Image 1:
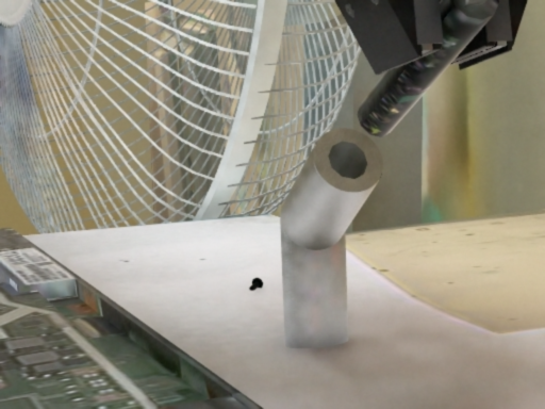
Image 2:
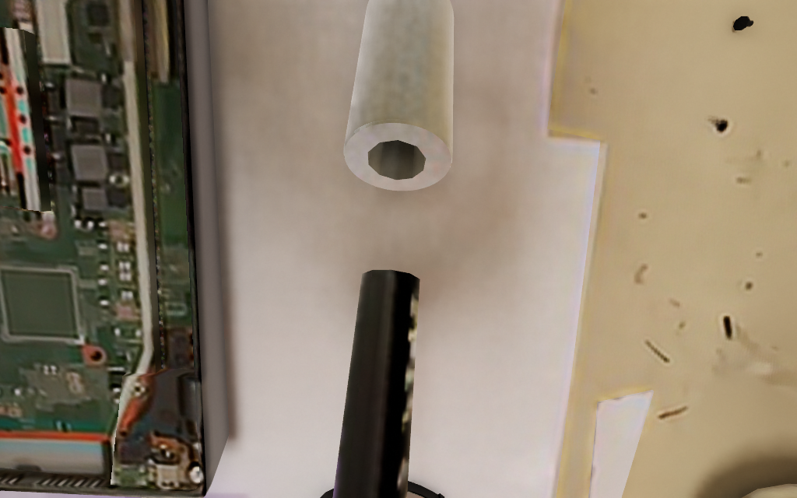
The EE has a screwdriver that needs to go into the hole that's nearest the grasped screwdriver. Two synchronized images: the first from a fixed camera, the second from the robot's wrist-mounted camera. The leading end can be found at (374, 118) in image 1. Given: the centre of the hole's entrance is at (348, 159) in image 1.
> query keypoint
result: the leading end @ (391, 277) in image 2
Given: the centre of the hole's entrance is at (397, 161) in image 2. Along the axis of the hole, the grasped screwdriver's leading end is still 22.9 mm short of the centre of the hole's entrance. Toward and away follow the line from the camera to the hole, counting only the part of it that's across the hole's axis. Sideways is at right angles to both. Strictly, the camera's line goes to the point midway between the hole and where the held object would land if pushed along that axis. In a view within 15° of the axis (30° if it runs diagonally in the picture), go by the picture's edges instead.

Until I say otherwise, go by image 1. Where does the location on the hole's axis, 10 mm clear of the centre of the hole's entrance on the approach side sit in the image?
(358, 142)
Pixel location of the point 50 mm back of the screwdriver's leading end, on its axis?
(443, 36)
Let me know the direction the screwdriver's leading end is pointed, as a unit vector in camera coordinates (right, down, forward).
[-0.24, 0.32, 0.92]
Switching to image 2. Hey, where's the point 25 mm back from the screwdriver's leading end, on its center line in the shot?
(375, 450)
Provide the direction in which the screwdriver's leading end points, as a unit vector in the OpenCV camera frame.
[0.09, -0.96, 0.28]
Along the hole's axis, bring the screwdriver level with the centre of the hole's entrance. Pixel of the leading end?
(401, 161)
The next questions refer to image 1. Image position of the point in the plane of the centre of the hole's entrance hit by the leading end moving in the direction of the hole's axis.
(350, 158)
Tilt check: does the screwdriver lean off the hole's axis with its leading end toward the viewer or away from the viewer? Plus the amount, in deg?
Away, 5°
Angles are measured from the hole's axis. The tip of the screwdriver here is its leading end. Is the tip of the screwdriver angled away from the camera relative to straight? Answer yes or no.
yes
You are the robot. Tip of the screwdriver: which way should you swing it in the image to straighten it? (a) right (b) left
a
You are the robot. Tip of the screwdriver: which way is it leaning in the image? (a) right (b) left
b
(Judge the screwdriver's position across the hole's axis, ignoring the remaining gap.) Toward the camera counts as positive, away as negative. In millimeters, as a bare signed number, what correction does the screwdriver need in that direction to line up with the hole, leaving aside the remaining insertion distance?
1
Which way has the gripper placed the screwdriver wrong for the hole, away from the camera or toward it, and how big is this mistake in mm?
Away from the camera, 1 mm.
